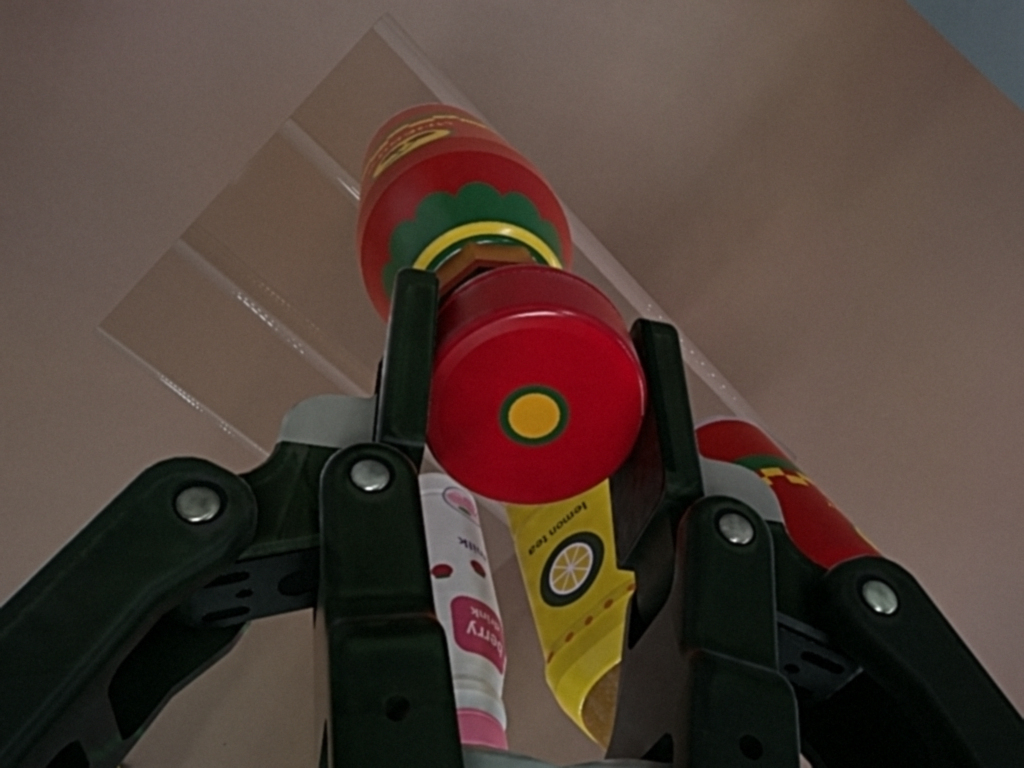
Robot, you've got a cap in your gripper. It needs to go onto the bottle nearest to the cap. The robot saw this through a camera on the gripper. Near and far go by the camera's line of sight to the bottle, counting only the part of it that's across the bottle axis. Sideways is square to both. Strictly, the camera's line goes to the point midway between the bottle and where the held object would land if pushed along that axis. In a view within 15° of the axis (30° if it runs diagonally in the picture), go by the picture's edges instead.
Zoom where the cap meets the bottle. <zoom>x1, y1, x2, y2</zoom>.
<zoom>360, 170, 700, 510</zoom>
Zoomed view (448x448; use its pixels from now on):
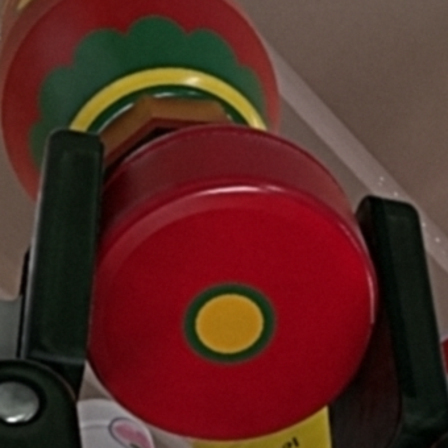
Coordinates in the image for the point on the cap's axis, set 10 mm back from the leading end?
(224, 287)
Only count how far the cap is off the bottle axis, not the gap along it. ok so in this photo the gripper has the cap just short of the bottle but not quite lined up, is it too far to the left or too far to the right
too far to the right
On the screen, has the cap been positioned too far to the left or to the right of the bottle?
It has been positioned too far to the right.
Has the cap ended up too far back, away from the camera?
No
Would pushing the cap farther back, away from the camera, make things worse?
No
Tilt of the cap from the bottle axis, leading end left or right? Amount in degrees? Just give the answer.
7° right
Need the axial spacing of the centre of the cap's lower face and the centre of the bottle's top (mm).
22.0
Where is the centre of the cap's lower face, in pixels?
(218, 251)
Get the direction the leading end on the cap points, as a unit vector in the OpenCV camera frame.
[-0.05, -0.46, 0.88]
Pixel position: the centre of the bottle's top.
(182, 212)
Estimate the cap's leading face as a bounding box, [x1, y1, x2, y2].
[80, 120, 354, 368]
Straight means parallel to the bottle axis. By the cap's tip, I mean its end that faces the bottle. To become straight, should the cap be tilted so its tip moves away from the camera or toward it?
It should be tilted so its tip moves away from the camera.
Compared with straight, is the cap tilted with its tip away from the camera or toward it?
It's tilted with its tip toward the camera.
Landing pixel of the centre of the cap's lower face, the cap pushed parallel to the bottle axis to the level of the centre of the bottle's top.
(193, 197)
